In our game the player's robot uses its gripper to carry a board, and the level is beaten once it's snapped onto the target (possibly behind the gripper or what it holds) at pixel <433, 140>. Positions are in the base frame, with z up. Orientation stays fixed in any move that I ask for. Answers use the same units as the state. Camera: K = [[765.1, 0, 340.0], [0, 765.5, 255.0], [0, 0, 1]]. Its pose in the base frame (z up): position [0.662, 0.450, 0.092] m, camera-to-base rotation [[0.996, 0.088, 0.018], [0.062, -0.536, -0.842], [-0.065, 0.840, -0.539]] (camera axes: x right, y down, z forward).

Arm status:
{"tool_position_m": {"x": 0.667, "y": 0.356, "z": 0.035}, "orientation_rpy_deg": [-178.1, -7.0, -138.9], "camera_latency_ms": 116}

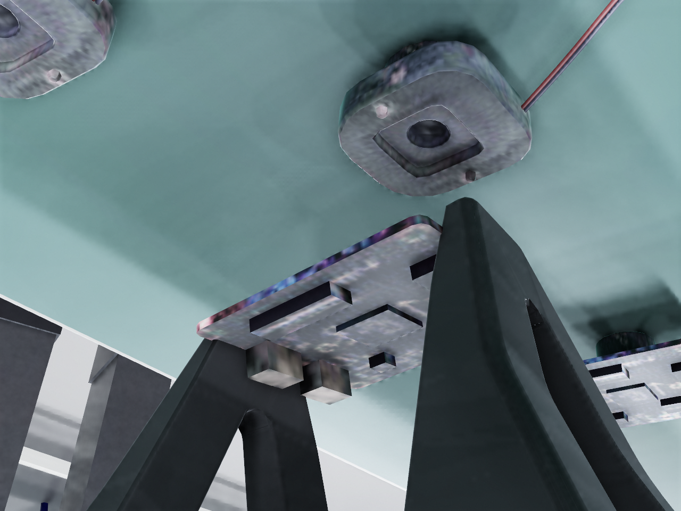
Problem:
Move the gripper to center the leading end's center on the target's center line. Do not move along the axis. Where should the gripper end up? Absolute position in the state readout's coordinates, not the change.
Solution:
{"x": 0.673, "y": 0.367, "z": 0.035}
